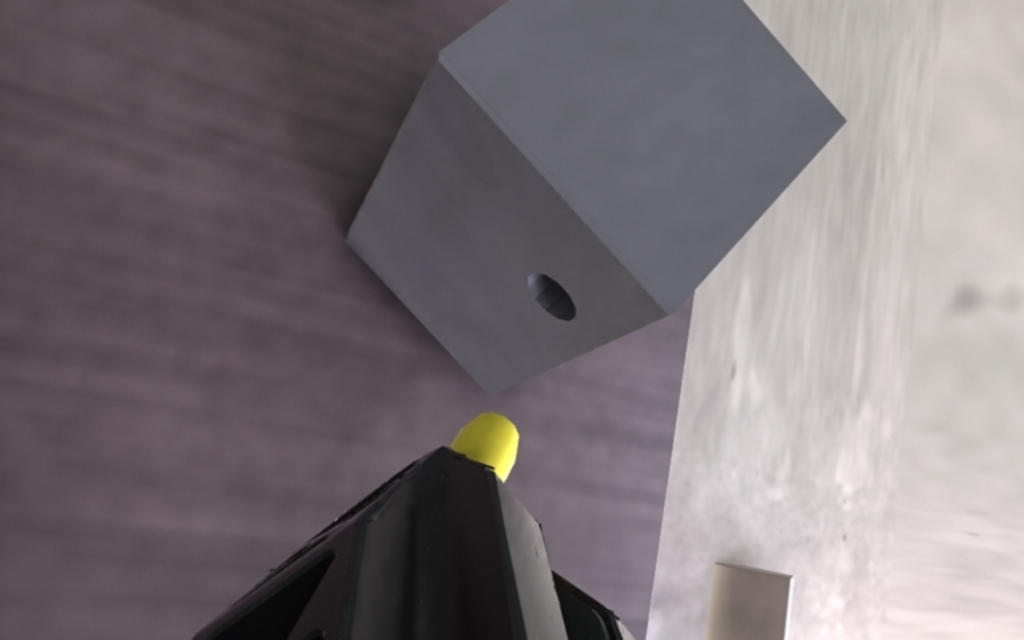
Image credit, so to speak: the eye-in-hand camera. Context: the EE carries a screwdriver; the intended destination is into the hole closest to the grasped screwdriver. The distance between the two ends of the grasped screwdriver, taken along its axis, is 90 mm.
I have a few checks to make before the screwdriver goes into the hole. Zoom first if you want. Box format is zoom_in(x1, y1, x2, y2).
zoom_in(410, 230, 710, 530)
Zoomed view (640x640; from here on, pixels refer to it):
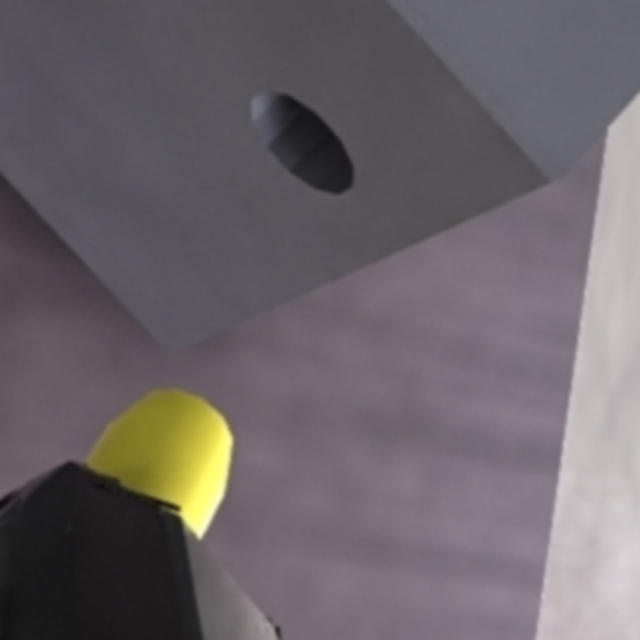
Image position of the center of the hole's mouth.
(302, 143)
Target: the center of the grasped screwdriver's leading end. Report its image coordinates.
(183, 429)
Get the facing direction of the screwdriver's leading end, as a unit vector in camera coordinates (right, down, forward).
[0.36, -0.54, 0.76]
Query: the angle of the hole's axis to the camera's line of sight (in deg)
63°
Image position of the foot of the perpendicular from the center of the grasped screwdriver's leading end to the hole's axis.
(95, 348)
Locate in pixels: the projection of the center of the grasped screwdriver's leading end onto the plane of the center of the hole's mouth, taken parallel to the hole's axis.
(385, 217)
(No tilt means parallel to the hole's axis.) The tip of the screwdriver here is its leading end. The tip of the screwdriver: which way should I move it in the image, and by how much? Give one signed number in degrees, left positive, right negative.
-9°
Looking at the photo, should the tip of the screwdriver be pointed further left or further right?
It should be pointed further right.
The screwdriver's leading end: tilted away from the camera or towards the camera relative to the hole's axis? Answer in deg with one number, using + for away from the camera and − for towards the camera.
26
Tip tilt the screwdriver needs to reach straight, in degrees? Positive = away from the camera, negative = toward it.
-26°
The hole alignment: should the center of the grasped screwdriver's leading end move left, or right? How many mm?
Left, 8 mm
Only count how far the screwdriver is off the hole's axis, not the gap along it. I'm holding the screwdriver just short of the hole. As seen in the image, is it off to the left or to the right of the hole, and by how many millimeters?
To the right, 8 mm
